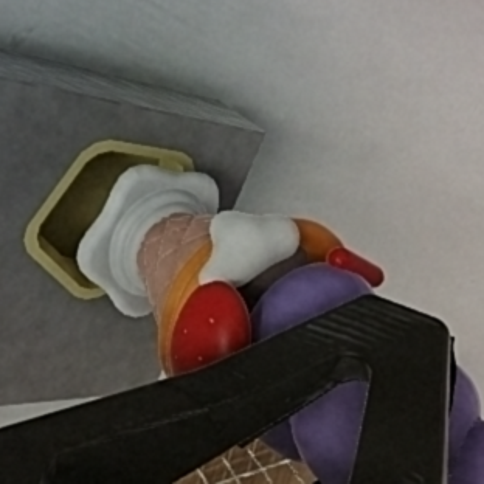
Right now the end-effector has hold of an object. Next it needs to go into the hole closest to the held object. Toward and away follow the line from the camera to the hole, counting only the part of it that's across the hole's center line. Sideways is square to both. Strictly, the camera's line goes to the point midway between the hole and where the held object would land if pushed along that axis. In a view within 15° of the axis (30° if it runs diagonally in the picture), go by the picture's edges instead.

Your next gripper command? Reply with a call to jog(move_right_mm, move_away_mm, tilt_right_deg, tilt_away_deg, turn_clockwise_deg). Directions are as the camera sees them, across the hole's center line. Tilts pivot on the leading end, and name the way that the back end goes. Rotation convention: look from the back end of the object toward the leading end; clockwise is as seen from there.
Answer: jog(-4.3, -5.2, -8, 6, 0)
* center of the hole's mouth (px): (118, 220)
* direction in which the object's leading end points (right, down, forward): [-0.51, -0.22, 0.83]
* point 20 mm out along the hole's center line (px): (152, 263)
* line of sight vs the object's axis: 40°
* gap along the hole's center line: 7.5 mm
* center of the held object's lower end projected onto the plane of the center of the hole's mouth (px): (139, 220)
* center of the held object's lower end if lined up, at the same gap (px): (130, 235)
